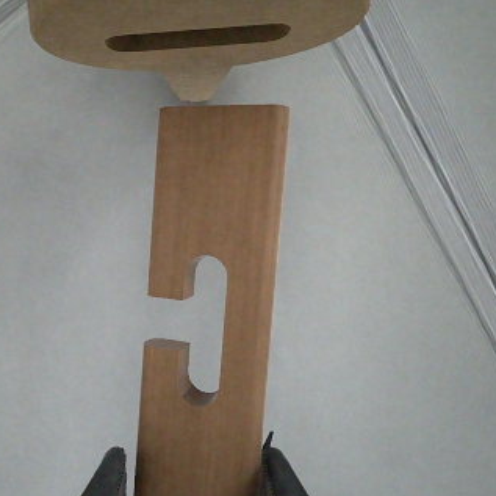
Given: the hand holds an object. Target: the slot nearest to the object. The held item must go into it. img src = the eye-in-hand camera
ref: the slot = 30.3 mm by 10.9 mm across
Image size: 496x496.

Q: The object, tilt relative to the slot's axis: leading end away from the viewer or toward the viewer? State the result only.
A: Away
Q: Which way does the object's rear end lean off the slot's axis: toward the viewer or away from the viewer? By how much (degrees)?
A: 10 degrees toward
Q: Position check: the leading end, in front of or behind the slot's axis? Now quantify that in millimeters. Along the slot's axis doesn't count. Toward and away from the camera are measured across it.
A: 18 mm behind
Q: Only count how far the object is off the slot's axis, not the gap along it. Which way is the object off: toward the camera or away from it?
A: Away from the camera, 18 mm.
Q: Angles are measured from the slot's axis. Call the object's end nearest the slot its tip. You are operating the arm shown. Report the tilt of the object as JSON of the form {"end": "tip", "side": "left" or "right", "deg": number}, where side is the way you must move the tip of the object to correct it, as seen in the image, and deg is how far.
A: {"end": "tip", "side": "left", "deg": 7}
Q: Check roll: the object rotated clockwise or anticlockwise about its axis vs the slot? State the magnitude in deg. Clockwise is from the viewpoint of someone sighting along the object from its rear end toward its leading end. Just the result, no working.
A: 16 degrees anticlockwise
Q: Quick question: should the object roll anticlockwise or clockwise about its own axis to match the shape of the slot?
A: Clockwise
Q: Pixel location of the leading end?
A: (222, 111)
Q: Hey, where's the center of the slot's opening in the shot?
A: (197, 39)
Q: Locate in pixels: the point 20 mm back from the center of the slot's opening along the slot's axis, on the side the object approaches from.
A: (202, 162)
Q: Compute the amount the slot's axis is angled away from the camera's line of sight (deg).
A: 76
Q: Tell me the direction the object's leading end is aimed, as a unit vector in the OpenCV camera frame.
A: [0.07, -1.00, -0.06]
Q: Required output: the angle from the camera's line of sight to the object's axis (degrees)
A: 75
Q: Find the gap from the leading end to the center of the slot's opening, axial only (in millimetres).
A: 10
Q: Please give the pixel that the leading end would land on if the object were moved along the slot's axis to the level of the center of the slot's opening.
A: (221, 60)
